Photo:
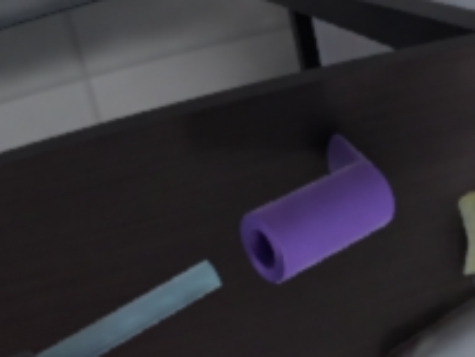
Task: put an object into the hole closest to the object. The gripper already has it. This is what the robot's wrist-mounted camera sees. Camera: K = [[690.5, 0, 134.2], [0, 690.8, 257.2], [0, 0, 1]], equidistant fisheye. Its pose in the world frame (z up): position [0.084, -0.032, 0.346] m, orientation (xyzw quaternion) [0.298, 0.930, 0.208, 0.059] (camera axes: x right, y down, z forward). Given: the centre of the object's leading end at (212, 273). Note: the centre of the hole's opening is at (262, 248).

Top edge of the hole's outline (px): (252, 229)
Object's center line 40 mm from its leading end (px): (76, 350)
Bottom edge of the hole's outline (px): (271, 268)
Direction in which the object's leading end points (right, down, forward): [0.86, -0.48, 0.19]
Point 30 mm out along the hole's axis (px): (165, 297)
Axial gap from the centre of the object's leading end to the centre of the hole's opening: 16 mm
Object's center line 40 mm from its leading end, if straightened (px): (73, 342)
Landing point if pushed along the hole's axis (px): (261, 248)
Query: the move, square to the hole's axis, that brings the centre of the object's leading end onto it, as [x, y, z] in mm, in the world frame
[-0.2, 0.0, 0.4]
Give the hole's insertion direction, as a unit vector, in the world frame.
[-0.86, 0.30, -0.42]
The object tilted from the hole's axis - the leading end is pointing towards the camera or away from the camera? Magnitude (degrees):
Towards, 6°
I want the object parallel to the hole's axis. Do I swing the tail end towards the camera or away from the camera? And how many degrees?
Towards, 6°
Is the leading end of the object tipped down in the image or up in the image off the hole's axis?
Up
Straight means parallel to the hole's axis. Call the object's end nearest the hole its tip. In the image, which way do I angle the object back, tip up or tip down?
Tip down
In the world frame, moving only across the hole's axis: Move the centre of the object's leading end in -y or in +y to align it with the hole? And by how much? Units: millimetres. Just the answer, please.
0 mm
